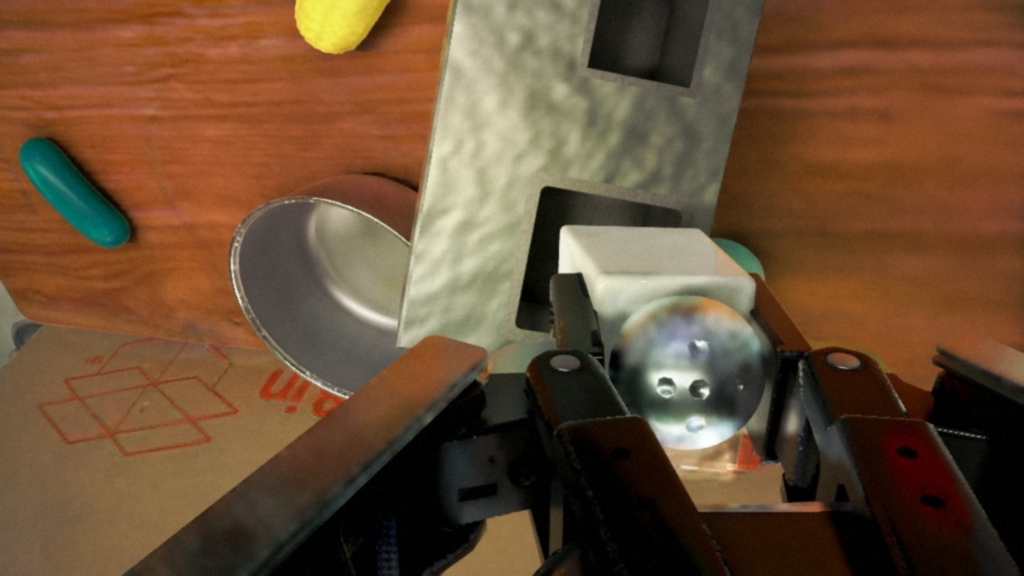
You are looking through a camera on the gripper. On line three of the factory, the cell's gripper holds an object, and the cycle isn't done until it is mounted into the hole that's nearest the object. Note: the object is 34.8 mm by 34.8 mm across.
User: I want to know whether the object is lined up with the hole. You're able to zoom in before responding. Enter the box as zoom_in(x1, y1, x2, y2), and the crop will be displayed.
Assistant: zoom_in(420, 20, 880, 480)
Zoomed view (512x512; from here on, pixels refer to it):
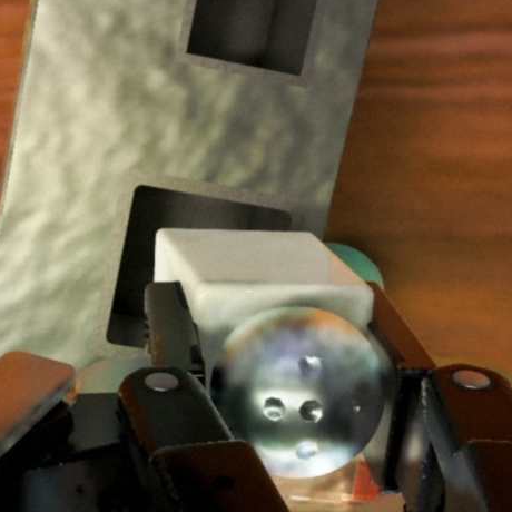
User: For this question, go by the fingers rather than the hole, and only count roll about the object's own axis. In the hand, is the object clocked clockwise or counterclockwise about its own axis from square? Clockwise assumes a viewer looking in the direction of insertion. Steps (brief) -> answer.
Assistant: Across its leading end, its midline runs from [152, 305] to [309, 309]
Square in the fingers, that would run from [152, 308] to [309, 307]
So it's rolled about 2° clockwise
So: Clockwise
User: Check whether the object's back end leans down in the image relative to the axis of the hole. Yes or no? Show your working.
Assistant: Leading end at [231, 307]
50 mm back along its center line: [273, 362]
If it were straight, that would be at [303, 374]
The difference has a component of 12.4 px up in the image
At about 5.68 px/mm, that's 12.4 / 5.68 = 2.2 mm
Its back end leans asin(2.2 / 50) = 3° that way, so its leading end points down in the image
So: No
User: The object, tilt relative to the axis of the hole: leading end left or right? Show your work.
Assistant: Leading end at [231, 307]
50 mm back along its center line: [273, 362]
If it were straight, that would be at [303, 374]
The difference has a component of 30.6 px left
At about 5.74 px/mm, that's 30.6 / 5.74 = 5.3 mm
Its back end leans asin(5.3 / 50) = 6° that way, so its leading end points right
So: Right
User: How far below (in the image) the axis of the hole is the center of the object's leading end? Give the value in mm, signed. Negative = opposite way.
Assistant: 3.8
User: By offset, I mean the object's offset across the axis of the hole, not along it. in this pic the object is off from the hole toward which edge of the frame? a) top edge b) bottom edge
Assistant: b
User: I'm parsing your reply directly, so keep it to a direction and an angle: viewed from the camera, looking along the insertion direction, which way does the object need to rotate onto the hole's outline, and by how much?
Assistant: clockwise 9°
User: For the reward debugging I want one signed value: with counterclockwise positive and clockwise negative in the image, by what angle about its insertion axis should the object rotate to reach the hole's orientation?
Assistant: -9°
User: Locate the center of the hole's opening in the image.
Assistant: [198, 277]
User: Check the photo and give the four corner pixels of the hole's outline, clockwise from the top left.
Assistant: [135, 183], [293, 212], [258, 366], [104, 342]
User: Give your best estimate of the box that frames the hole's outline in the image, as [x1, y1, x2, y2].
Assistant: [104, 183, 293, 366]
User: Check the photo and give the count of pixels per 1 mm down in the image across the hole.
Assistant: 4.1
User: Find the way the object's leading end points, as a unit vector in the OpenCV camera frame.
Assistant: [-0.01, -0.17, 0.98]
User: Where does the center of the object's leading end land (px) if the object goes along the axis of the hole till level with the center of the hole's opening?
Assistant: [214, 292]
